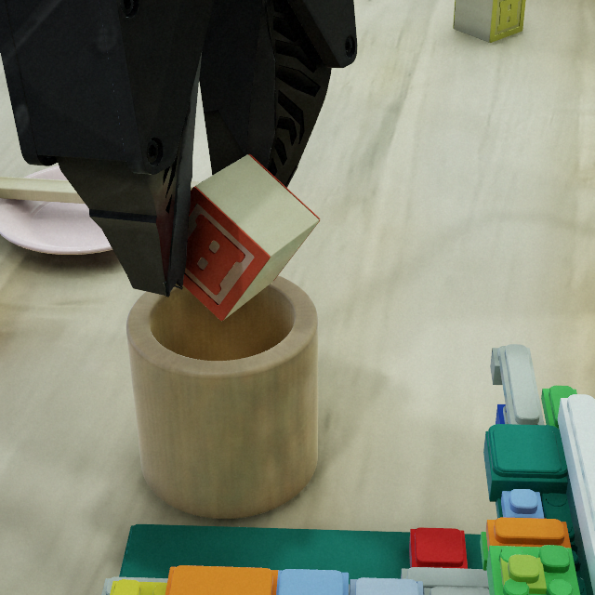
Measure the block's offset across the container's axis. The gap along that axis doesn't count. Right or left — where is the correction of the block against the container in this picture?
Right

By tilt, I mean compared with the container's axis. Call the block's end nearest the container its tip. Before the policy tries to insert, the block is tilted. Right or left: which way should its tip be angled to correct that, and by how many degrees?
Right, 29 degrees

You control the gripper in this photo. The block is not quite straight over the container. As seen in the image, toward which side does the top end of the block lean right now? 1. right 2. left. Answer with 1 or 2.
1

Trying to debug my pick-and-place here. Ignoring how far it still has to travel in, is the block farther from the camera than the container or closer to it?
Farther

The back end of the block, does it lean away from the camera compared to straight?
No

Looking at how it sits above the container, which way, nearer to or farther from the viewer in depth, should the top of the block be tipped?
Away from the viewer
